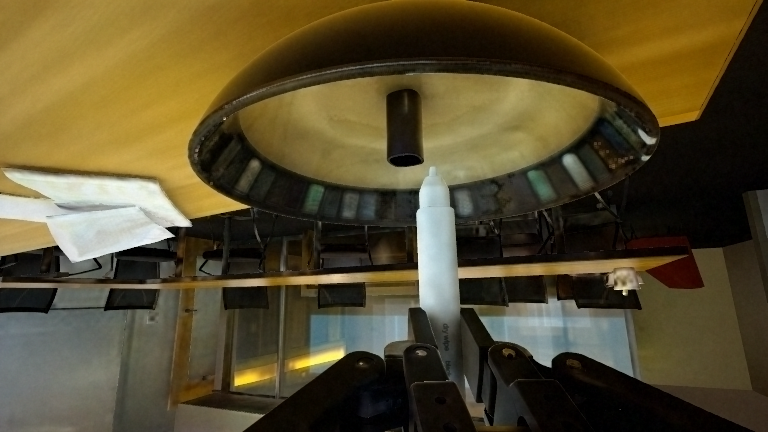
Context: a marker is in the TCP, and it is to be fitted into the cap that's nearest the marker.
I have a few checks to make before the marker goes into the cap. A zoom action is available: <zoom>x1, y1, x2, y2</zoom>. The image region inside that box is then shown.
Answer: <zoom>350, 110, 490, 250</zoom>
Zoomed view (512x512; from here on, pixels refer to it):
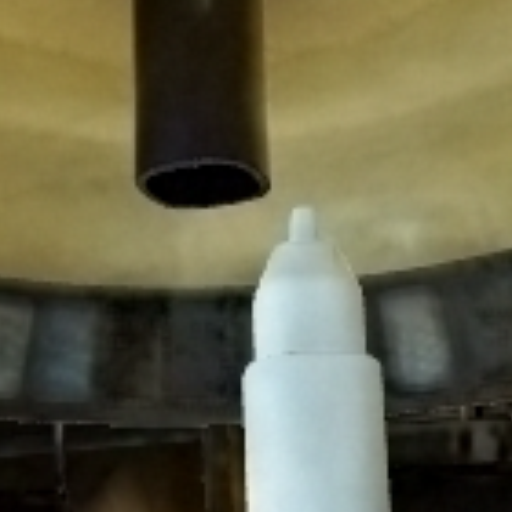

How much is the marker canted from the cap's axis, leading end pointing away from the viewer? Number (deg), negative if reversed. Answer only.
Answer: 7

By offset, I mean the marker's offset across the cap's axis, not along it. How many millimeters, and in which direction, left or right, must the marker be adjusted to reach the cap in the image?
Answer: 13.7 mm, left

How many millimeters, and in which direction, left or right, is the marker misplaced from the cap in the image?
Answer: 13.7 mm, right

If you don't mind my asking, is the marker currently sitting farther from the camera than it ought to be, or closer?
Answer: farther

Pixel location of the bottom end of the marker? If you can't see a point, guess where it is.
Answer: (302, 207)

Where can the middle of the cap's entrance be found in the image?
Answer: (203, 185)

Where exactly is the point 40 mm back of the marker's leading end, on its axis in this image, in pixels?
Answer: (316, 482)

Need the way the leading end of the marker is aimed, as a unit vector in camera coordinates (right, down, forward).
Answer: [0.00, -0.94, 0.34]

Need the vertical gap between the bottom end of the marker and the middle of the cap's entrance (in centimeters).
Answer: 0.25 cm

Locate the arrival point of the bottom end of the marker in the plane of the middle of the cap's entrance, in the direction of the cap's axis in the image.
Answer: (301, 191)
